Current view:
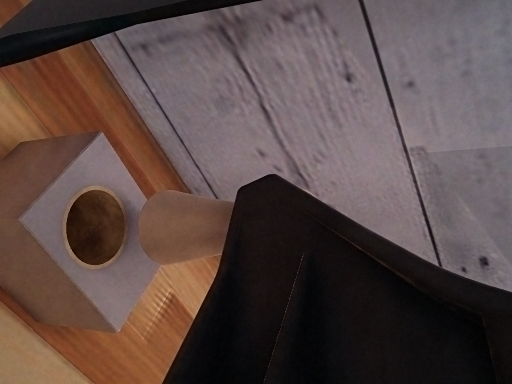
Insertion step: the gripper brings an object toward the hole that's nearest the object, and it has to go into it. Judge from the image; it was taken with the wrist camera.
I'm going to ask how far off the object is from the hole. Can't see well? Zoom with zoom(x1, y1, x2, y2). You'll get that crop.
zoom(0, 40, 280, 320)
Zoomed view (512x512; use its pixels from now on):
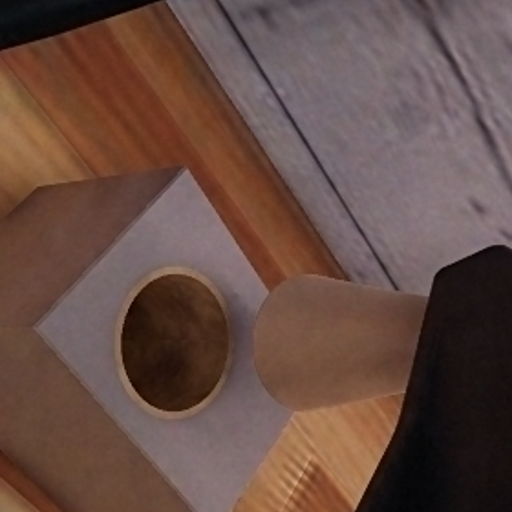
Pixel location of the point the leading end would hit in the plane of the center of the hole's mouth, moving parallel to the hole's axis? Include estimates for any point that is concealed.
(212,343)
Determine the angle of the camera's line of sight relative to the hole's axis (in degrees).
42
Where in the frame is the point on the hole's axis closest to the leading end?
(273,341)
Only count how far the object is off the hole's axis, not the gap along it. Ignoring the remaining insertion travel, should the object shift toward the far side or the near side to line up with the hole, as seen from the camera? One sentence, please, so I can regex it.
It should shift toward the near side.
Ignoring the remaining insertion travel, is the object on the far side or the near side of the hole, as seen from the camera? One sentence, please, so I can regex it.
It is on the far side.
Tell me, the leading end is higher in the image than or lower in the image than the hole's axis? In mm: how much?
0.2 mm lower
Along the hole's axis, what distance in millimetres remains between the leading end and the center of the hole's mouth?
23.2 mm
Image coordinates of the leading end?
(307,343)
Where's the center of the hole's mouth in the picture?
(177,342)
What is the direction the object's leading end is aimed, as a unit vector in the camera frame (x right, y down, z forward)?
[-0.75, 0.05, 0.66]
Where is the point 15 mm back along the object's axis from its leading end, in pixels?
(364,342)
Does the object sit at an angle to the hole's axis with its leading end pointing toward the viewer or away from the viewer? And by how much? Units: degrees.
10° away
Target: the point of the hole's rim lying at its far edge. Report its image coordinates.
(228,342)
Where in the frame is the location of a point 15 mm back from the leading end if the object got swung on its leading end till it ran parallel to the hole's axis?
(375,342)
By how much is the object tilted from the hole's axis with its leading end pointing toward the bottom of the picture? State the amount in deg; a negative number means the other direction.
0
